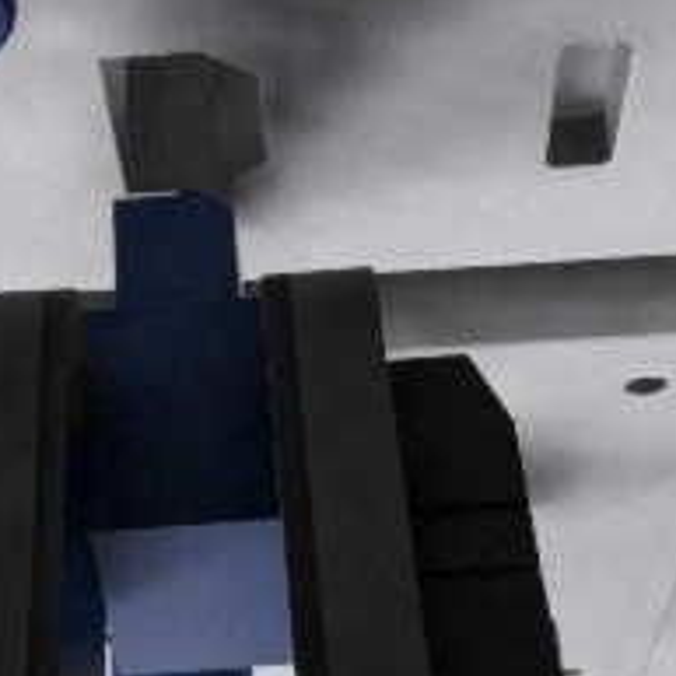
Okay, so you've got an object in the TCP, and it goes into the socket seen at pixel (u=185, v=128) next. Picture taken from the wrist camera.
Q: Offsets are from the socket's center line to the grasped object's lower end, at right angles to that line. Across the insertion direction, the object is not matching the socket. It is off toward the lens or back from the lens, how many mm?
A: Back from the lens, 10 mm.

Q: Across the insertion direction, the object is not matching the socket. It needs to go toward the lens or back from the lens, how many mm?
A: Toward the lens, 10 mm.

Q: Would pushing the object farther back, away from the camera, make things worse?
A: Yes

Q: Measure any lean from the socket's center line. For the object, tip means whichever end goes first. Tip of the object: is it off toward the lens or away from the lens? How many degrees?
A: Away from the lens, 8°

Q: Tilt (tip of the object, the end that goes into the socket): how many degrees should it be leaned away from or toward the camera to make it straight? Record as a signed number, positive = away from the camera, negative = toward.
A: -8°

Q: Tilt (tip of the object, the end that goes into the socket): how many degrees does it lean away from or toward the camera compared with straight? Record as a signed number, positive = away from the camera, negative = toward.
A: 8°
